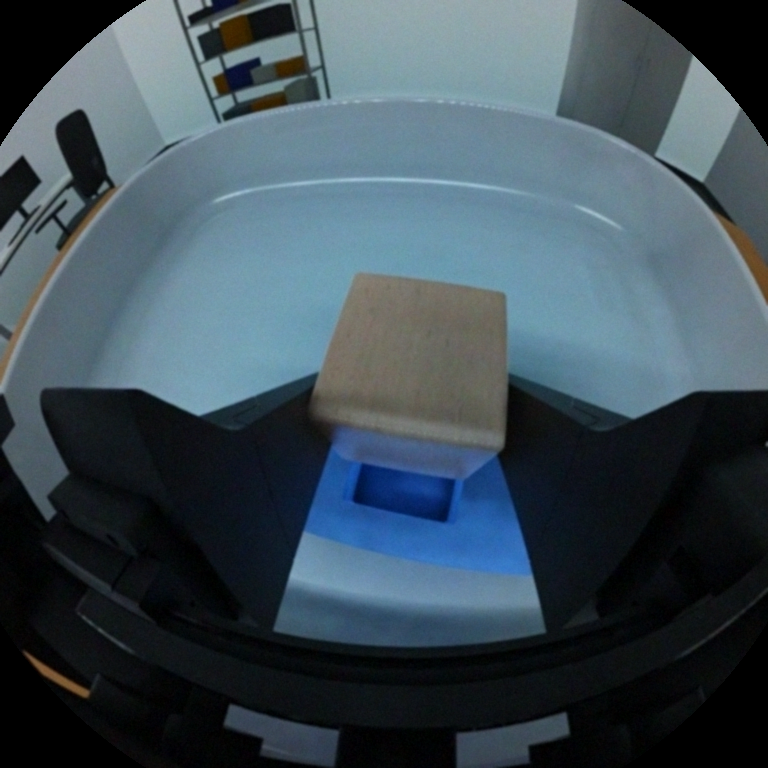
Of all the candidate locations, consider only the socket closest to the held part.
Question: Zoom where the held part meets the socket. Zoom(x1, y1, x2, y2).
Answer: zoom(250, 280, 530, 560)
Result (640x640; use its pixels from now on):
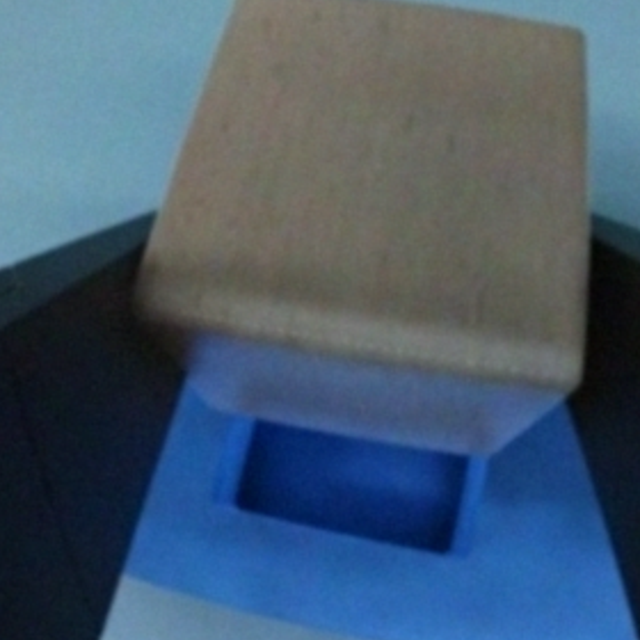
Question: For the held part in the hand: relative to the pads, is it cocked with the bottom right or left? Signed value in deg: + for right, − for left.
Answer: 0
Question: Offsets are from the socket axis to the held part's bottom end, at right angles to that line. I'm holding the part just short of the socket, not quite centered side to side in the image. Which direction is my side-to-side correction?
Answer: Leftward.
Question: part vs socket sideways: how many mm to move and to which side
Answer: 1.1 mm, left
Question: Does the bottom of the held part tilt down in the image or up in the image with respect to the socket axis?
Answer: down
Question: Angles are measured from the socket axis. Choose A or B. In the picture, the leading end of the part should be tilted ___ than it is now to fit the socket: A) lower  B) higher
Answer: B
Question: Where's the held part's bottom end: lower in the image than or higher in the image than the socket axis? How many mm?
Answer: higher, 13.3 mm
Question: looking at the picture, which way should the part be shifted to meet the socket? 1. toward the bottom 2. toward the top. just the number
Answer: 1
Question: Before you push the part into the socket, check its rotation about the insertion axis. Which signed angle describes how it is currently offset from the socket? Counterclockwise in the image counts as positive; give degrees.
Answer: +2°
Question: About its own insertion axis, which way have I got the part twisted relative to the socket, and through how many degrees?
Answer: Counterclockwise, through 2 degrees.
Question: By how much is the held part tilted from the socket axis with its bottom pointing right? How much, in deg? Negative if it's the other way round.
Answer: -1
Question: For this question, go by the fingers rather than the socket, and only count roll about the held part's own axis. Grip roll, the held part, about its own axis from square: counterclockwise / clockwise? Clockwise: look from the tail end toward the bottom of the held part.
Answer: clockwise
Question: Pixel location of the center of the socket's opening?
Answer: (366, 406)
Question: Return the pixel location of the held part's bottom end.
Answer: (373, 298)
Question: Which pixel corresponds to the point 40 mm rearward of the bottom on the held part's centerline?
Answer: (385, 170)
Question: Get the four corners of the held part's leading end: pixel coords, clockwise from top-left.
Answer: (270, 160), (518, 198), (492, 460), (206, 409)
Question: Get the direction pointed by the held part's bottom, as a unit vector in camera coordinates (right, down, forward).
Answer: [0.05, 0.44, 0.90]
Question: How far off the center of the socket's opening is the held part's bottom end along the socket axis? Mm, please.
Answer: Can't tell exactly from nearly end-on: about 14 to 29 mm. A side view would settle it.
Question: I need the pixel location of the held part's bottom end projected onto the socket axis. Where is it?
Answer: (369, 379)
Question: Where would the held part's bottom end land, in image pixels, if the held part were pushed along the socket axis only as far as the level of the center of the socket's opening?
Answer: (370, 339)
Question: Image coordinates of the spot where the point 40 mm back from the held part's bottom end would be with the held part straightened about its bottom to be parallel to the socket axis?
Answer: (380, 185)
